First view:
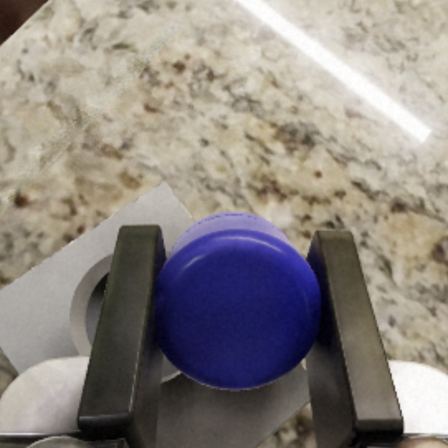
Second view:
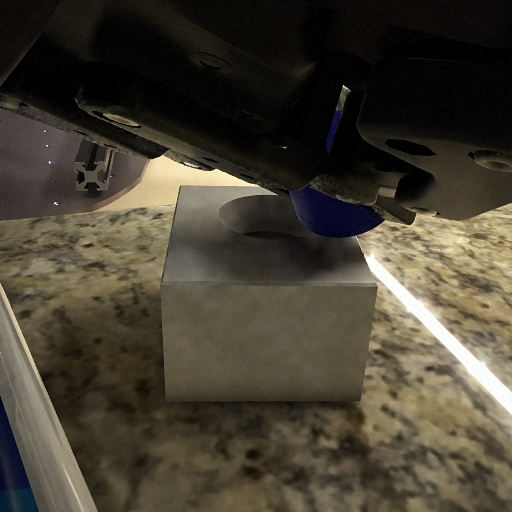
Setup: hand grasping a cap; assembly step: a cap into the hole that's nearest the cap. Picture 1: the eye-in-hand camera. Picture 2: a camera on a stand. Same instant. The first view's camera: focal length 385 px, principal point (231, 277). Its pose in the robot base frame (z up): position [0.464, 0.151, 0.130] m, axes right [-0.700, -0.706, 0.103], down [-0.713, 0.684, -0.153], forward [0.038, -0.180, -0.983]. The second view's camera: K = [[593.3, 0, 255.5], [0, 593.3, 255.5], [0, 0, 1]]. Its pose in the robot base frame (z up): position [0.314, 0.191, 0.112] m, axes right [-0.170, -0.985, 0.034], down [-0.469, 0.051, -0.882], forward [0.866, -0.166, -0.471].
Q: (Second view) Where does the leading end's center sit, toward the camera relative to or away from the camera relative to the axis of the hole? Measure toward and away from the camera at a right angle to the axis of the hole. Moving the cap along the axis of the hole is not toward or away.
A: Toward

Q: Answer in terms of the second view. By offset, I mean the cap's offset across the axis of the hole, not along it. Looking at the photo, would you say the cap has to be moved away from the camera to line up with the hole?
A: Yes

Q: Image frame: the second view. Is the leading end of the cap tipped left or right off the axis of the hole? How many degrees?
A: Right, 16°

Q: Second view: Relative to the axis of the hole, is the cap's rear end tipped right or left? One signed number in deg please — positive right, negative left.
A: -16

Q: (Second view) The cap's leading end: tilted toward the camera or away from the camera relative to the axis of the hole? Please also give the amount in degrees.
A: Away, 23°

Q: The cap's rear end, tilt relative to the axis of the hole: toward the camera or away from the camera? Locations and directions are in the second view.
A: Toward

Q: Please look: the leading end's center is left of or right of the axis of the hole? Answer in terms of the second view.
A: Right
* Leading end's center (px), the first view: (232, 278)
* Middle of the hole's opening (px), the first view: (141, 314)
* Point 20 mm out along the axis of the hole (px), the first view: (127, 308)
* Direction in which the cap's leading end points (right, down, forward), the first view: [-0.04, -0.32, 0.95]
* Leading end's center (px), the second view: (346, 199)
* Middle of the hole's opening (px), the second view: (271, 215)
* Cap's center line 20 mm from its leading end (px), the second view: (333, 147)
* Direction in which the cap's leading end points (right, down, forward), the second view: [0.28, 0.62, 0.73]
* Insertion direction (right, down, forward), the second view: [-0.03, 0.88, 0.47]
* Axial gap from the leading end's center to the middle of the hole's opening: 8.3 mm
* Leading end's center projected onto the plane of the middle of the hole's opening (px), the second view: (343, 225)
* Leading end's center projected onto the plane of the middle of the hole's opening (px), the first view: (229, 284)

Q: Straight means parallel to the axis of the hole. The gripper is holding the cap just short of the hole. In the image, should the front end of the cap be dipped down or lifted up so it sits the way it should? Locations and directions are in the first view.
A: down

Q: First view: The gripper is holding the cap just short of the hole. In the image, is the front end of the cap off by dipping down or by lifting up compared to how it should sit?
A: up
